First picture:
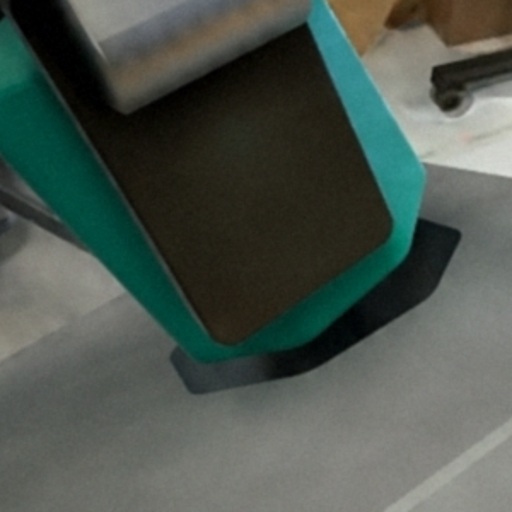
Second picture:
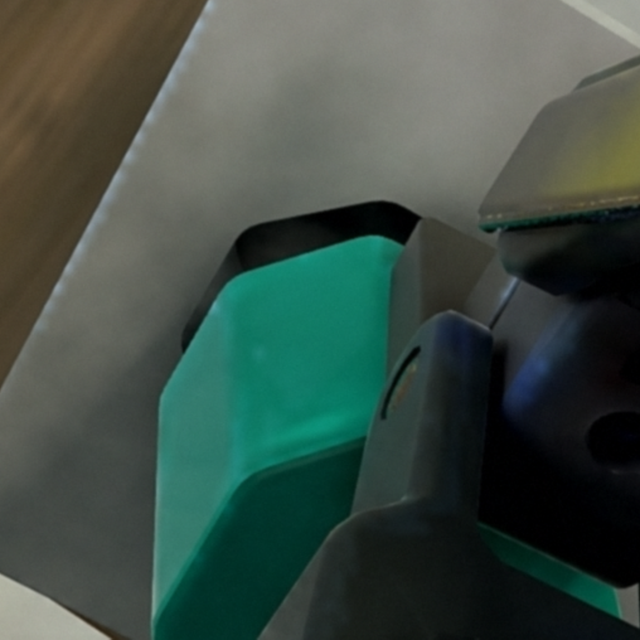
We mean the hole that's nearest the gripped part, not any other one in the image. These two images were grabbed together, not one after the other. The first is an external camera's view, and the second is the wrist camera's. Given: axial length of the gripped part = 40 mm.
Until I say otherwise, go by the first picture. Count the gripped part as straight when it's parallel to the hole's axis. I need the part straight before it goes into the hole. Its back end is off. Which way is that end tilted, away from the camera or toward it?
Toward the camera.
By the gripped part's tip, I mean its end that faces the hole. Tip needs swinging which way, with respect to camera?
Toward the camera.
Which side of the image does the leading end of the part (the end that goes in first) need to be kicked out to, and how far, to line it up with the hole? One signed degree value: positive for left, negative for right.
9.3°
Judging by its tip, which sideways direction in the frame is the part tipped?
Right
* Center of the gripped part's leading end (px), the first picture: (293, 244)
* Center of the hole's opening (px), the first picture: (314, 294)
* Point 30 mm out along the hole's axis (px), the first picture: (211, 89)
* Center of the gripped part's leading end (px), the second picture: (348, 408)
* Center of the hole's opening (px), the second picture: (366, 372)
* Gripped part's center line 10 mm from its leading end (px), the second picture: (359, 455)
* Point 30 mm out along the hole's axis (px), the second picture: (310, 544)
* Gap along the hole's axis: 7 mm
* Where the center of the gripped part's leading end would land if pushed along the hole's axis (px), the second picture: (360, 371)
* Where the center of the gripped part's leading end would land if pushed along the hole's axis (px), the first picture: (317, 291)
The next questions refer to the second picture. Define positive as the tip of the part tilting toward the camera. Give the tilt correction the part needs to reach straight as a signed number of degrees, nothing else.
9.8
